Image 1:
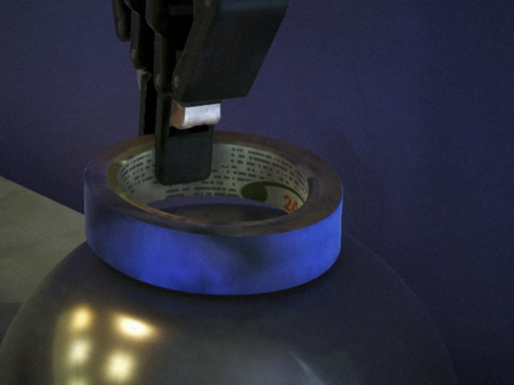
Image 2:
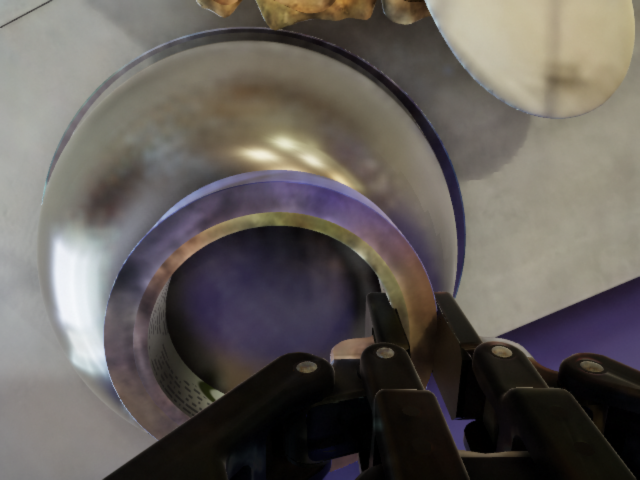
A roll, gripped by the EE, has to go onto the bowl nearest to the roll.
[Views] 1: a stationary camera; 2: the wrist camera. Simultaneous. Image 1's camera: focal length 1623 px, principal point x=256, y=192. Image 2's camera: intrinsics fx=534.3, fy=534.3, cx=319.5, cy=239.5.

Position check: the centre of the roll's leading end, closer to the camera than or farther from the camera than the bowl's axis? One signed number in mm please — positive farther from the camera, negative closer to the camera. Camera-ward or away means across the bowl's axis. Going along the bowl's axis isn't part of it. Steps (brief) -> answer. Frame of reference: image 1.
Image 1: leading end at x=213, y=234, bowl at x=235, y=252
Image 2: leading end at x=275, y=312, bowl at x=236, y=320
Let g be the gap along the axis, d the offset away from image 1's camera, and s the offset to the right in image 1
s ≈ -8.3 mm
In image 1 it looks 6.0 mm out along the axis: 0.9 g + 0.44 d = 6.0
In image 2 it looks 11.6 mm across the axis (right is positive): 0.99 d - 0.12 s = 11.6
Solving: g = 1.4 mm, d = 10.7 mm
So: 10.7

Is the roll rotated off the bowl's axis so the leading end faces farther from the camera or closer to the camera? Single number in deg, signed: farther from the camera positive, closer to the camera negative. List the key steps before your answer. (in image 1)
If it were straight, the roll would be seen about 64° from end-on
It's seen about 64° from end-on
Its rear end leans 64 - 64 = 0°
So: 0

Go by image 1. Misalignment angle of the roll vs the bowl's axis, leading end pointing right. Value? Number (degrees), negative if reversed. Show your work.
Leading end at x=213, y=234
20 mm back along its center line: x=216, y=186
If it were straight, that would be at x=216, y=186
The difference has a component of 0.1 px right
At about 2.71 px/mm, that's 0.1 / 2.71 = 0.0 mm
Its rear end leans asin(0.0 / 20) = 0° that way
So: 0

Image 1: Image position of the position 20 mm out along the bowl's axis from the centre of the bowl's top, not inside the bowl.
x=238, y=203

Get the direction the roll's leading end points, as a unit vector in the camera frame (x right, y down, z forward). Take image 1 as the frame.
[-0.06, 0.91, 0.41]

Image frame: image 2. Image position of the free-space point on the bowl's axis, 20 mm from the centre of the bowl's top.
x=228, y=349

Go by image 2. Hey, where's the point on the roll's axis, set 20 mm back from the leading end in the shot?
x=271, y=340

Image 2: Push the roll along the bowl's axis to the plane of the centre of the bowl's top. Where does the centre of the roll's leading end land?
x=275, y=311

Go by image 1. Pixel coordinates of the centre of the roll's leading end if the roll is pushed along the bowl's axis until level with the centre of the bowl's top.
x=213, y=238
